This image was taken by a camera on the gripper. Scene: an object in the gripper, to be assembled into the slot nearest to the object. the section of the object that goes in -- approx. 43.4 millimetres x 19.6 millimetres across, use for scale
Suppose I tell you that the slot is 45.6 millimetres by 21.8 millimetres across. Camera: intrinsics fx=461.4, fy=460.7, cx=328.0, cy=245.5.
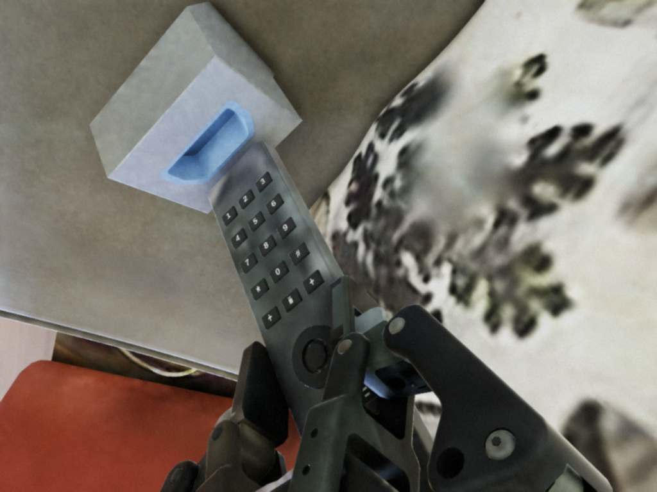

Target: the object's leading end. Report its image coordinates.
[245, 174]

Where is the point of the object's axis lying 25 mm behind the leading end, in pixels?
[261, 206]

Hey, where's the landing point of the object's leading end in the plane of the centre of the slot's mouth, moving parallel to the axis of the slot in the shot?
[241, 166]

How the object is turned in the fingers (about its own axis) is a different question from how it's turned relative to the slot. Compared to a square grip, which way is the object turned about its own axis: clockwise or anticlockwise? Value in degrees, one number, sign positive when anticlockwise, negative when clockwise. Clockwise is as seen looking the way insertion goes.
+1

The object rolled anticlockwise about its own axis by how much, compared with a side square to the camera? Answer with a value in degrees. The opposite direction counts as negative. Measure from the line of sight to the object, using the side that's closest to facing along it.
+28

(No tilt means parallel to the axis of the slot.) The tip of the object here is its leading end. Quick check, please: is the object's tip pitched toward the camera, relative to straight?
No

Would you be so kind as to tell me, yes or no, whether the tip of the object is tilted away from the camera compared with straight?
Yes

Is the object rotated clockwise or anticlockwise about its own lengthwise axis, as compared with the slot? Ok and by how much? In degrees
1 deg anticlockwise

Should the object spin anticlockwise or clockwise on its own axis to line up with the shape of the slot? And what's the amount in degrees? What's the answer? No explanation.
1 deg clockwise

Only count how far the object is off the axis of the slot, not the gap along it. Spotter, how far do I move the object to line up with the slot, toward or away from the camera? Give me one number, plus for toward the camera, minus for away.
+20.7 mm

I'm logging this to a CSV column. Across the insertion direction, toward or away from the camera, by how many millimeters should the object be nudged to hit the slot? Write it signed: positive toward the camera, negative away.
20.7

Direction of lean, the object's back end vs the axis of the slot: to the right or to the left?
Left

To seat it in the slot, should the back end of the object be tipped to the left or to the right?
right
